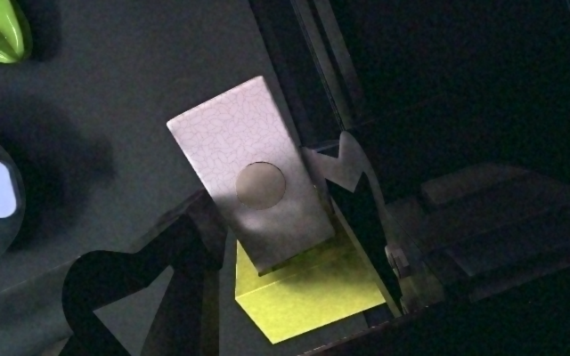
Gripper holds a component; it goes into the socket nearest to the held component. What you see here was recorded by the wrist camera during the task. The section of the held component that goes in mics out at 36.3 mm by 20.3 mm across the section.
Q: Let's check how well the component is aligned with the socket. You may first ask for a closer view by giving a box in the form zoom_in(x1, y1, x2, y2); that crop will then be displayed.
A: zoom_in(100, 0, 410, 310)
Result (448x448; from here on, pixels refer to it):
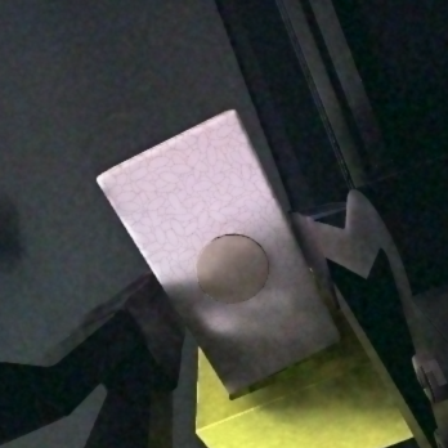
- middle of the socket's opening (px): (280, 353)
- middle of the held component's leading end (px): (279, 350)
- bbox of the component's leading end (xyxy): [225, 310, 342, 397]
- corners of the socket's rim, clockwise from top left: (227, 352), (327, 311), (344, 355), (229, 401)
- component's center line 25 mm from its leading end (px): (244, 285)
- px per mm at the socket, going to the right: 3.2
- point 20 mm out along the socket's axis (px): (255, 309)
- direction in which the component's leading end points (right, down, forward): [0.42, 0.84, 0.35]
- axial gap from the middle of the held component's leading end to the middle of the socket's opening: 3.3 mm
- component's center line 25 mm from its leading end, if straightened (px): (246, 291)
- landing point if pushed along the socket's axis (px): (283, 357)
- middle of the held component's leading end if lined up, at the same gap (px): (276, 346)
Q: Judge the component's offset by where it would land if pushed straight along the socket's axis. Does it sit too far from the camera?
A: No.
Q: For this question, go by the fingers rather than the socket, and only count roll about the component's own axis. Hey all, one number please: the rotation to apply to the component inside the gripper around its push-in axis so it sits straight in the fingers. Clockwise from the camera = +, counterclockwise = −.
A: 4.8°
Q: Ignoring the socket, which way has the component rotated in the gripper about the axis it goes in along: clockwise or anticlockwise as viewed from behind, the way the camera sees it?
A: anticlockwise
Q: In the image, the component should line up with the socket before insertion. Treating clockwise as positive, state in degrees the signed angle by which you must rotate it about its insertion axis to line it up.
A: +6.9°
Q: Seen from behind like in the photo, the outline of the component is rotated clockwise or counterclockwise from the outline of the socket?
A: counterclockwise
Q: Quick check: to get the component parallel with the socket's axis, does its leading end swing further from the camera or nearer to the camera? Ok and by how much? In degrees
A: 8.8 deg further
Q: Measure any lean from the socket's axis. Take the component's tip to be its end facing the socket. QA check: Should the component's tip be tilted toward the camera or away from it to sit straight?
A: The tip should be tilted 8.8° away from the camera.
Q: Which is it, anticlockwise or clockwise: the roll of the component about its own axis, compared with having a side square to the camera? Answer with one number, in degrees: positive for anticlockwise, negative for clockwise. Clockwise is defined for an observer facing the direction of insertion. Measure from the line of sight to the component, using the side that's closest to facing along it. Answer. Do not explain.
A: -4.4
